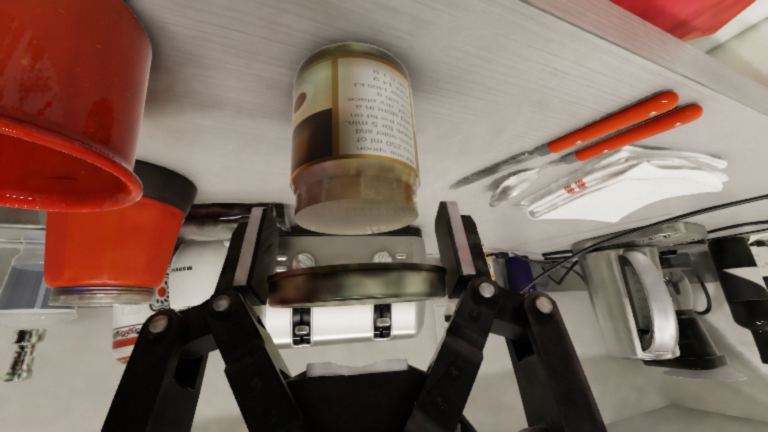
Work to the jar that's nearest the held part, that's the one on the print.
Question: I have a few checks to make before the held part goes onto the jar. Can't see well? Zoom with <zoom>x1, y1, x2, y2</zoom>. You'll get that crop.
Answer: <zoom>110, 0, 500, 390</zoom>
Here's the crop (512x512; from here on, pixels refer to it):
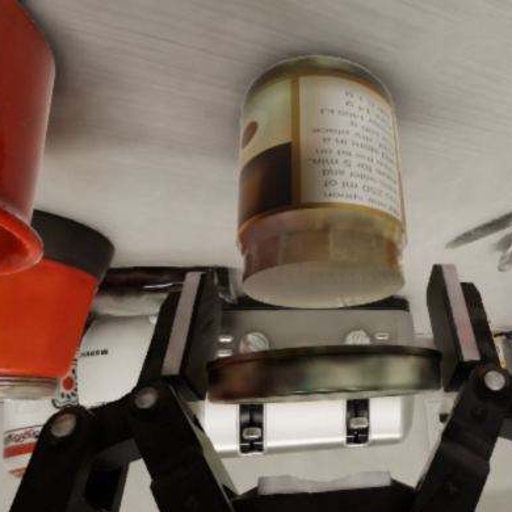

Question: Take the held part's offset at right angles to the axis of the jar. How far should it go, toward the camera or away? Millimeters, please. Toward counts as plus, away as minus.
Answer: -29.1 mm

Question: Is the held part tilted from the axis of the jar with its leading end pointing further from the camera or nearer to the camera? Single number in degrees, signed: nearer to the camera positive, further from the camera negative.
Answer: 1

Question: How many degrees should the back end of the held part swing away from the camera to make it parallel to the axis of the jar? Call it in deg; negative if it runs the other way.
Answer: -1
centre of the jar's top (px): (325, 288)
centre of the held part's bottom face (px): (326, 362)
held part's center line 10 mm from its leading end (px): (327, 393)
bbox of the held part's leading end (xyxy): [205, 344, 441, 373]
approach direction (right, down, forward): [-0.06, -0.95, 0.30]
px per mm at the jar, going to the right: 2.4
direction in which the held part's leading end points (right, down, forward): [-0.06, -0.96, 0.29]
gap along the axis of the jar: 34.0 mm
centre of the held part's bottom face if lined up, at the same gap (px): (327, 370)
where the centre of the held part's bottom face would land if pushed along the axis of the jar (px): (323, 265)
